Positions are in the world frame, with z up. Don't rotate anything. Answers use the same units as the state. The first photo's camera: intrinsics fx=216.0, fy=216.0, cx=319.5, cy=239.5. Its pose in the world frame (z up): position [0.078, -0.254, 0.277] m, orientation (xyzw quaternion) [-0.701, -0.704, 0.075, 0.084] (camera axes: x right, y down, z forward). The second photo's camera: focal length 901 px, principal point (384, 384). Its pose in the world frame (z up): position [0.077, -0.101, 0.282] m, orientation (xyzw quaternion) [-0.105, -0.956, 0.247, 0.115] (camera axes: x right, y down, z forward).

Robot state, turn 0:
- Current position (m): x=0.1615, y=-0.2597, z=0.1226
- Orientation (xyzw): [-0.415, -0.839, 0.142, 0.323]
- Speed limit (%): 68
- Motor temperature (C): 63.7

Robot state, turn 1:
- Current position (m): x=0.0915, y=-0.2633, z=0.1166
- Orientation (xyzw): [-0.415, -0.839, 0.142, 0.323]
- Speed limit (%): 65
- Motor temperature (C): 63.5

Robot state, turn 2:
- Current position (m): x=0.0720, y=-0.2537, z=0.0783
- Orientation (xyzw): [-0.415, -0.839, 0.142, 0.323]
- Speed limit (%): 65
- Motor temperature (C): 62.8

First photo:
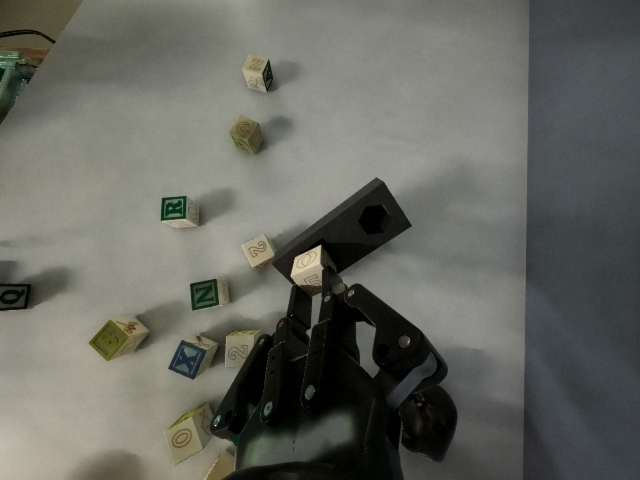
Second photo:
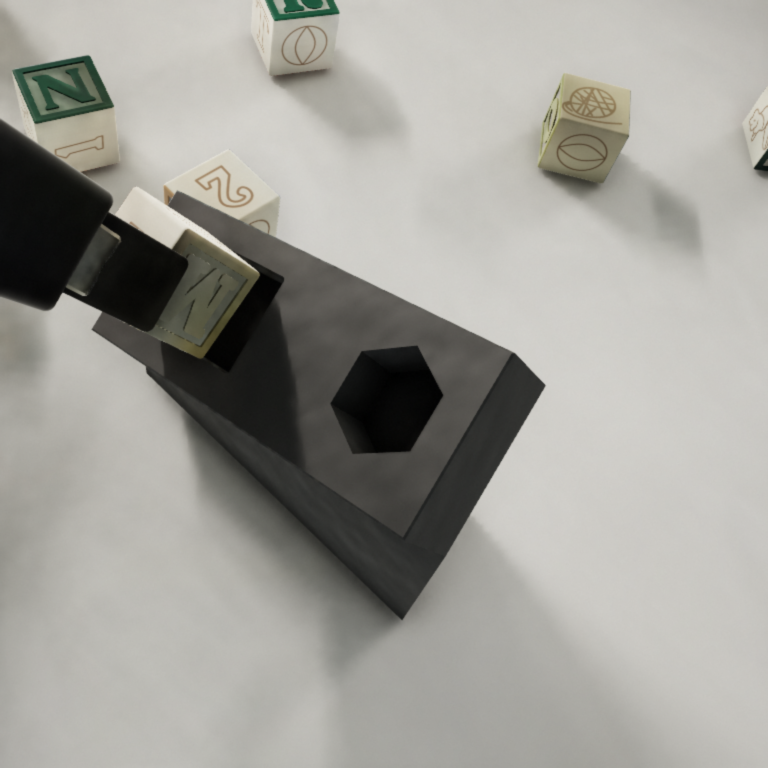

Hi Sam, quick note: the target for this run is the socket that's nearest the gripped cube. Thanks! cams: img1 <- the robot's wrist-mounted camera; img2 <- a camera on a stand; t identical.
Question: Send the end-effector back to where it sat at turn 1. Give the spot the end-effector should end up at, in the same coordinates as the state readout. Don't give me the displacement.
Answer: x=0.0915, y=-0.2633, z=0.1166
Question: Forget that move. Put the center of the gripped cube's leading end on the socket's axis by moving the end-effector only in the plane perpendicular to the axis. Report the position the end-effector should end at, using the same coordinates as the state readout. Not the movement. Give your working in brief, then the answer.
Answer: Now at x=0.0720, y=-0.2537, z=0.0783
Move by x=-0.0017, y=0.0035, z=0.0013
x: 0.0720 - 0.0017 = 0.0703
y: -0.2537 + 0.0035 = -0.2502
z: 0.0783 + 0.0013 = 0.0796
Answer: x=0.0703, y=-0.2502, z=0.0796
